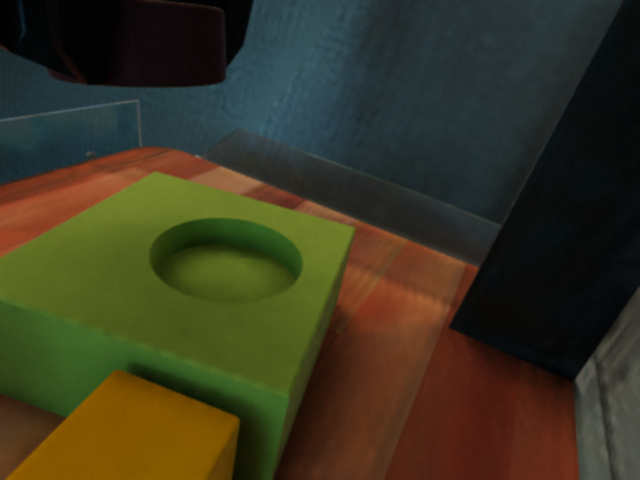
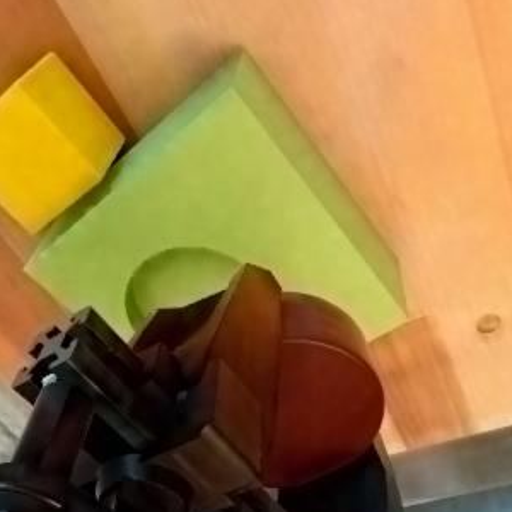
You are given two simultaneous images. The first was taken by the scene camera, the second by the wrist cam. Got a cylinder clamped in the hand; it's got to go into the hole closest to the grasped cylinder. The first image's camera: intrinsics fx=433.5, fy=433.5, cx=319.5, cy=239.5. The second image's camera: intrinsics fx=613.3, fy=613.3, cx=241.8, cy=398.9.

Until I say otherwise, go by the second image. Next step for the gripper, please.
Tilt the cylinder's back end 7° left and 4° away from the camera, pivoting on its leading end. Shift the cylinder 21.5 mm left and 18.6 mm away from the camera. Then slide it straight in.
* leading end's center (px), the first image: (142, 77)
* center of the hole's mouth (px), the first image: (229, 254)
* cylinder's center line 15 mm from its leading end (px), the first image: (135, 9)
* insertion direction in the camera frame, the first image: [-0.18, 0.85, 0.50]
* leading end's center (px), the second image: (275, 370)
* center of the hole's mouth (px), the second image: (197, 312)
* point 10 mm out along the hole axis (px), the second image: (192, 333)
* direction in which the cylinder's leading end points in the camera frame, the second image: [-0.05, -0.65, 0.76]
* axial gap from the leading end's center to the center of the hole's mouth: 41.3 mm
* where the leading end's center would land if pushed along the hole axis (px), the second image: (283, 269)
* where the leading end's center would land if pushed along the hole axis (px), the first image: (145, 222)

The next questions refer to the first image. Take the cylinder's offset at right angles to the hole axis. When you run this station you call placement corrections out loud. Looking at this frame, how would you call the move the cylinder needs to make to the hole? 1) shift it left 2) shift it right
2

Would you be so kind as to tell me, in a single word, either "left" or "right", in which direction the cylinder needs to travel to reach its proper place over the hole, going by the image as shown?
right
